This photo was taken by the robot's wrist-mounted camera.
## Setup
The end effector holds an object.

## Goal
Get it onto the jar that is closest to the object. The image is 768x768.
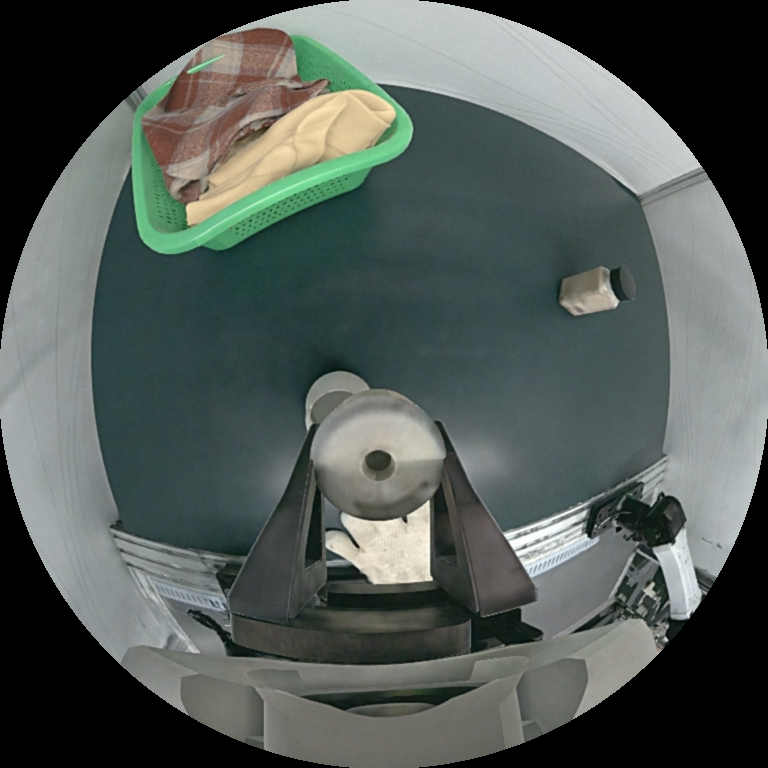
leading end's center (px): (377, 439)
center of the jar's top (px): (340, 423)
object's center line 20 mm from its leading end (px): (377, 452)
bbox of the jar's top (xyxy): [305, 388, 374, 455]
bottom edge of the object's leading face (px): (377, 485)
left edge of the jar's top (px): (305, 423)
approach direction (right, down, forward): [-0.16, -0.07, 0.98]
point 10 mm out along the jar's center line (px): (339, 426)

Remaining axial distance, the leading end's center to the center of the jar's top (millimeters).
Hard to tell from nearly end-on: roughly 38 to 57 mm. A side view would help.
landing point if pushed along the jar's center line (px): (367, 419)
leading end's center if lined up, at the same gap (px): (339, 445)

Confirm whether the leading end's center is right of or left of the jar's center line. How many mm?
18.5 mm right

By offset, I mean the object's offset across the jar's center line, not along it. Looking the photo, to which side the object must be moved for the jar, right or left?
Left

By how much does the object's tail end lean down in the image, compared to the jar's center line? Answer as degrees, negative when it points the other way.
-1

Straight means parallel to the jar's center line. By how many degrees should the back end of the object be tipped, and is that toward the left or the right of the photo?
7°, toward the right.

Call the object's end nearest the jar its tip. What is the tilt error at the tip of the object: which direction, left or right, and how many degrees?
Right, 7°

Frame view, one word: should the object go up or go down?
down

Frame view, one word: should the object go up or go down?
down
